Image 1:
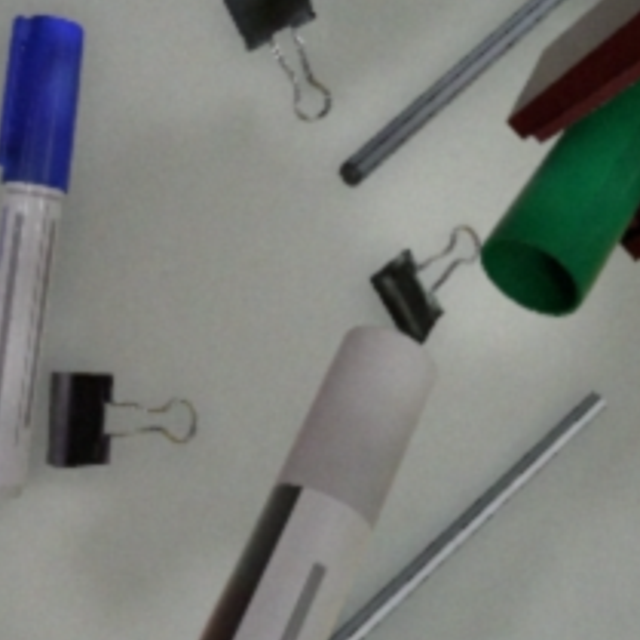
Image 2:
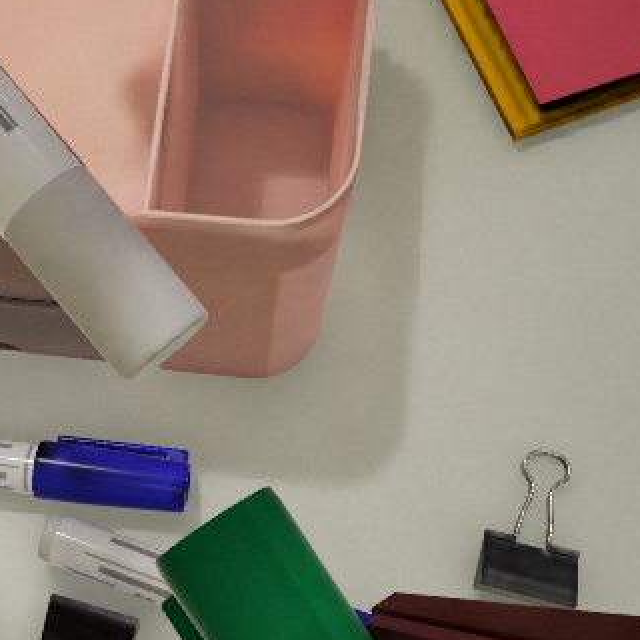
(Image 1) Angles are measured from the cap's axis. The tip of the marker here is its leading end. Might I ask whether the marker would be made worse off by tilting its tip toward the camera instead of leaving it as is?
No
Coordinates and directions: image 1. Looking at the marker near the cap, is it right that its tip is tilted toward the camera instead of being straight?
No
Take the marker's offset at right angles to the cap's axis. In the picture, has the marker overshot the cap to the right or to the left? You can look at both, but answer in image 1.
It has overshot to the left.
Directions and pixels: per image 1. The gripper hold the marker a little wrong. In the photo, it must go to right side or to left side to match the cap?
Right side
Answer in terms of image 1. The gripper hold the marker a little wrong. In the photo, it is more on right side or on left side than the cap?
Left side
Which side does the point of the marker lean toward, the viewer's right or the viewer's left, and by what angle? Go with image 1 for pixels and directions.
The viewer's left, 9°
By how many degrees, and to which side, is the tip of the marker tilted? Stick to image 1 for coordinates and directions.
9° to the left
